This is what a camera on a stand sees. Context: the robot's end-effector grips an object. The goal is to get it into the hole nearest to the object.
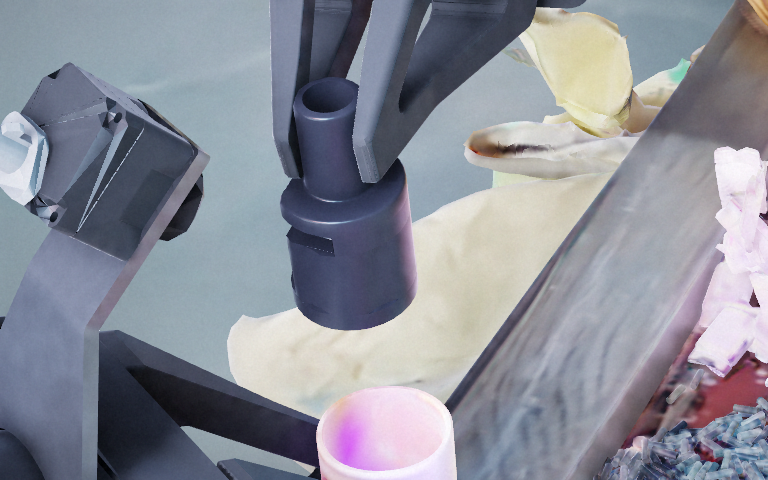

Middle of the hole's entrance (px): [384, 428]
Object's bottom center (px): [356, 289]
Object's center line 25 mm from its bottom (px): [343, 202]
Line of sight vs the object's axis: 47.5°
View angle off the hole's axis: 49.4°
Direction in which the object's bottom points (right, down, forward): [0.10, 0.75, 0.66]
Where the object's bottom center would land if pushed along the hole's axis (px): [369, 407]
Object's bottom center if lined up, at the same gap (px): [371, 310]
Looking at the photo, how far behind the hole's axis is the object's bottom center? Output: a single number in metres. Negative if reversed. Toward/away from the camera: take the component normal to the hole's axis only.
0.008
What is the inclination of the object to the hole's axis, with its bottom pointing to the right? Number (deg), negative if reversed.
1.5
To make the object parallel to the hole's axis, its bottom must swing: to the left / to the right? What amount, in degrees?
Left, 1.5°
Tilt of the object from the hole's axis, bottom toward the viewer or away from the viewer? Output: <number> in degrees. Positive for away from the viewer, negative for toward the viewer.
6.2
